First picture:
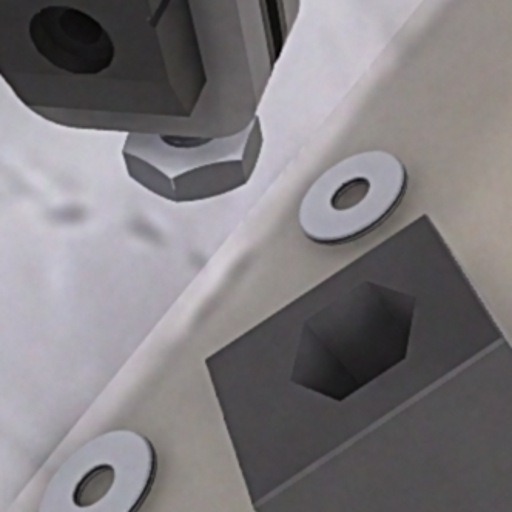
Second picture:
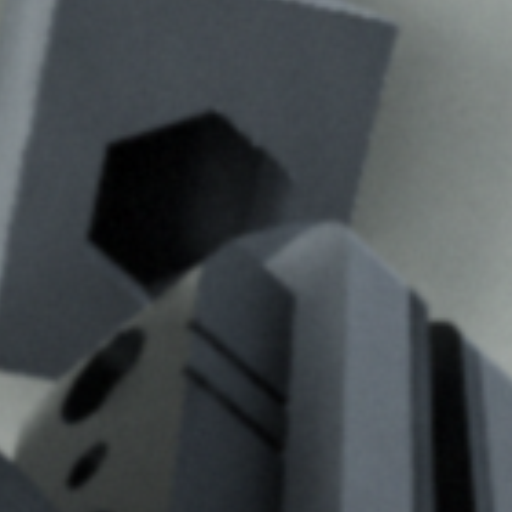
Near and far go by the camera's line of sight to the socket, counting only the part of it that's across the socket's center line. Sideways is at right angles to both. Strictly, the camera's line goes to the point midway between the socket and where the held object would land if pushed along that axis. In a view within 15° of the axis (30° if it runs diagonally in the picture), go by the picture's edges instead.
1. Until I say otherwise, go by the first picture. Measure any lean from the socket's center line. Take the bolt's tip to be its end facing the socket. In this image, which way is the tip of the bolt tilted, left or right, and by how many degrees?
Left, 21 degrees

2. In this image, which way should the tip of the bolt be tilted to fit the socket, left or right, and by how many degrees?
Right, 21 degrees

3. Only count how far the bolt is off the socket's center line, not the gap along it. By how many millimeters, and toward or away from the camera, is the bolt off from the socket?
2 mm away from the camera.

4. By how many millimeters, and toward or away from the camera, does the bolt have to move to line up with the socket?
2 mm toward the camera.

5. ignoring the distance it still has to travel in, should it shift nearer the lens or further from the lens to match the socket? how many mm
nearer the lens, 2 mm
